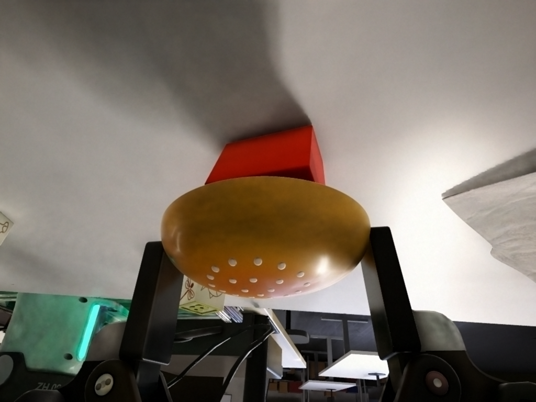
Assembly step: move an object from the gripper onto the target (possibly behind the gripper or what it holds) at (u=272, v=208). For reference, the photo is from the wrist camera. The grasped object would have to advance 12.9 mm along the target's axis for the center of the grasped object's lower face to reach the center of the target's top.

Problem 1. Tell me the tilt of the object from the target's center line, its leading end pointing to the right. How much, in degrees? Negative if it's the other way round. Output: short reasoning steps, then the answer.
Leading end at (265, 236)
10 mm back along its center line: (265, 262)
If it were straight, that would be at (263, 261)
The difference has a component of 1.7 px to the right
At about 2.85 px/mm, that's 1.7 / 2.85 = 0.6 mm
Its back end leans asin(0.6 / 10) = 3° that way, so its leading end points to the left
Final answer: -3
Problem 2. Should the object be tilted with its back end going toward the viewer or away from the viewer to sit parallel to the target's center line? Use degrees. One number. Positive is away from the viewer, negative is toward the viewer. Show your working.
If it were straight, the object would be seen about 62° from end-on
It's seen about 64° from end-on
Its back end leans 64 - 62 = 2° away from the viewer, so its leading end points toward the viewer
Final answer: -2
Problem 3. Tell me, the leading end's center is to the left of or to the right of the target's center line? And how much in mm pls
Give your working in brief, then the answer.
Leading end at (265, 236), target at (272, 208)
Gap along the axis ≈ 12.9 mm
Pushed straight on, it lands at (267, 207)
Its miss has a component of 4.2 px to the left
Scale that way ≈ 2.52 px/mm
Offset = 4.2 / 2.52 = 1.7 mm
Final answer: Left, 1.7 mm
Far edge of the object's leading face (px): (263, 270)
